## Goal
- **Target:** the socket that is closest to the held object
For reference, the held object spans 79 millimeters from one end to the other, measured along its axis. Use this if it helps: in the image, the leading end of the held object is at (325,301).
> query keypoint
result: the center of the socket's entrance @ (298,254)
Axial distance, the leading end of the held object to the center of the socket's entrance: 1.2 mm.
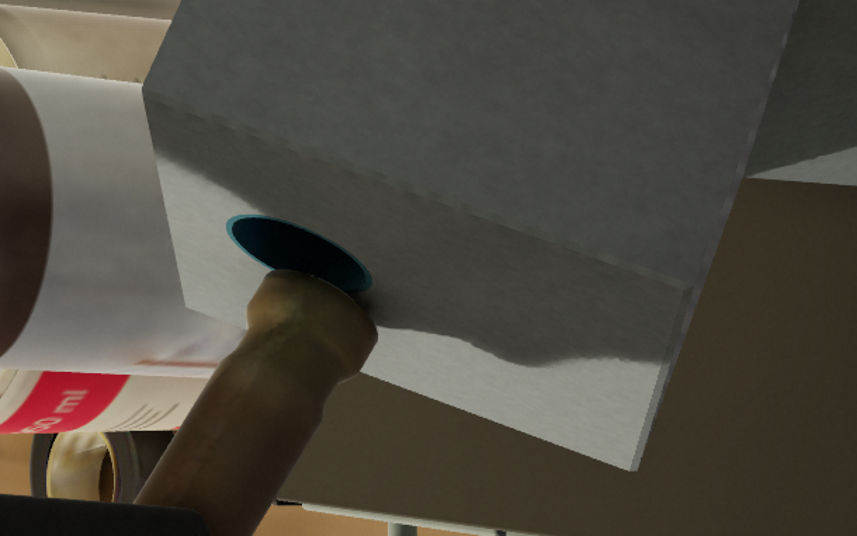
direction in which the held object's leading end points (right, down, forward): [0.45, -0.77, 0.45]
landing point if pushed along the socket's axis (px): (329,291)
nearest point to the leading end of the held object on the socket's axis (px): (294,264)
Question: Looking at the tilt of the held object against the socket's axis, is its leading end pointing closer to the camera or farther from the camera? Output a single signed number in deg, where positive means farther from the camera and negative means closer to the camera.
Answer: +6
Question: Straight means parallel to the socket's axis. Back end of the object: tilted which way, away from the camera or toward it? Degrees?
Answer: Toward the camera, 6°
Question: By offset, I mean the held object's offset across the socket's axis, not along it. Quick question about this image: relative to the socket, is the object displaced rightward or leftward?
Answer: It's displaced rightward.
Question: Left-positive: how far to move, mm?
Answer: 4.5 mm
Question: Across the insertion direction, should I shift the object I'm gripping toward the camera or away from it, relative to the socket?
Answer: I should shift it toward the camera.
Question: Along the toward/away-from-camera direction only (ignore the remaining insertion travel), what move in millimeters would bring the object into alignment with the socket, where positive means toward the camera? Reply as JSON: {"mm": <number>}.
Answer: {"mm": 7.6}
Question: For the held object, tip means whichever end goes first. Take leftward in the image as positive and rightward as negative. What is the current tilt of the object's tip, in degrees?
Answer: -6°
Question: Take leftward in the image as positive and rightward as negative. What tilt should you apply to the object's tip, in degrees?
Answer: 6°
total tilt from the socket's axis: 9°
